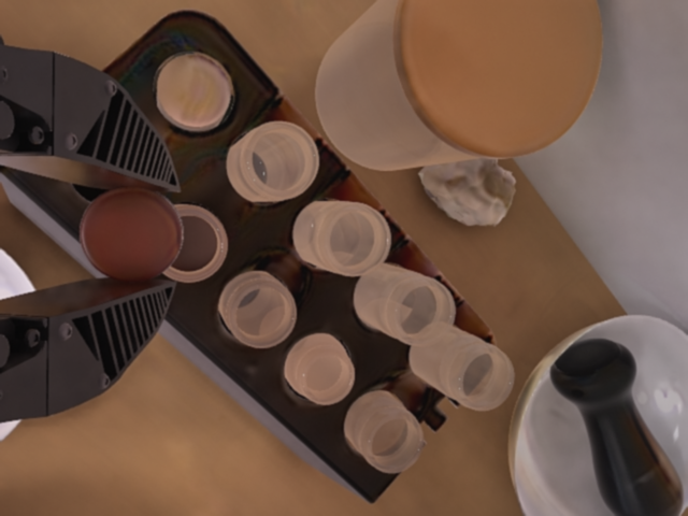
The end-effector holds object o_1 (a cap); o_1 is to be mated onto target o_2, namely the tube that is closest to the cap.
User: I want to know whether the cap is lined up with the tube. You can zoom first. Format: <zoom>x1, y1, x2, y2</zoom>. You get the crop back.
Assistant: <zoom>0, 120, 280, 400</zoom>
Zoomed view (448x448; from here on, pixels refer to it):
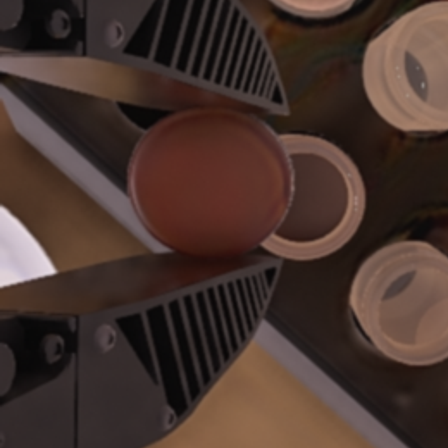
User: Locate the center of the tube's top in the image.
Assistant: (304, 201)
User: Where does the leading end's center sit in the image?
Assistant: (216, 180)
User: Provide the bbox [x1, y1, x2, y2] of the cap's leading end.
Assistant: [135, 105, 293, 254]
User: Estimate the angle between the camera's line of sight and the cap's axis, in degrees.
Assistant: 4 degrees
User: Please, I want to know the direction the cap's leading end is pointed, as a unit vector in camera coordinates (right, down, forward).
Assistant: [-0.29, -0.08, 0.95]
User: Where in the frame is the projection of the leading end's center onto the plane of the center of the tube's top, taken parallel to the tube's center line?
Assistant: (218, 178)
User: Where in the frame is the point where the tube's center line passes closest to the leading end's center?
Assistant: (305, 203)
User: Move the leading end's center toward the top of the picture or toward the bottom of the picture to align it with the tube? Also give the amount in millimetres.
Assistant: down, 5.2 mm
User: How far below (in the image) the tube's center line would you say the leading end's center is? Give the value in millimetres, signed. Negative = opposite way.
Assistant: -5.2
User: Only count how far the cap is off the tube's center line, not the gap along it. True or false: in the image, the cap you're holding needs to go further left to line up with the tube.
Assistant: False
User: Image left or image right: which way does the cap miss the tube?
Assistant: Image left
